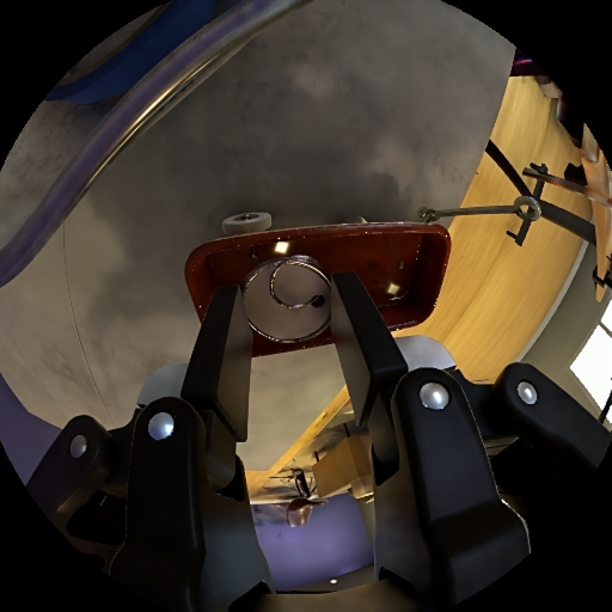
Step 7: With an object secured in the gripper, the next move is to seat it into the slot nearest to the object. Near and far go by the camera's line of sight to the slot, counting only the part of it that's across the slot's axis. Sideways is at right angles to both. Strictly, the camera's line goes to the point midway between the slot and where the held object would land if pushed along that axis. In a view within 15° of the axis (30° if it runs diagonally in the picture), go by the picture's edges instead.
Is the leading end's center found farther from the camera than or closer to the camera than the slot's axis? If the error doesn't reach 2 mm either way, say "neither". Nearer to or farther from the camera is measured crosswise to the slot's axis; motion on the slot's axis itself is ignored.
Closer

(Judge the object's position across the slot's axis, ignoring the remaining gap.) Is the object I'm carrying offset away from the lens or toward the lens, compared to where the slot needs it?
It's offset toward the lens.

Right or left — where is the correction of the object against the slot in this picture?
Right

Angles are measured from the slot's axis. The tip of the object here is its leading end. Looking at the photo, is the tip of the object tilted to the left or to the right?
To the right.

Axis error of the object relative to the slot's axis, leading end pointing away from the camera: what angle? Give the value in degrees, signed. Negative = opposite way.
+2

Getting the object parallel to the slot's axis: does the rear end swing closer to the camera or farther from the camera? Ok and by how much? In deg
2° farther
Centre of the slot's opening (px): (338, 295)
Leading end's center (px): (290, 300)
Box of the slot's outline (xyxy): [185, 232, 450, 358]
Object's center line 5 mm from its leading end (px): (291, 310)
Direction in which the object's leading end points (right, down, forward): [-0.10, -0.57, 0.82]
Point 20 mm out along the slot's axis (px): (359, 331)
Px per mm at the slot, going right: 2.8
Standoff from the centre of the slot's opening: 0.64 cm
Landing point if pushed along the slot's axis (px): (287, 290)
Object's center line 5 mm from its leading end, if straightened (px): (293, 310)
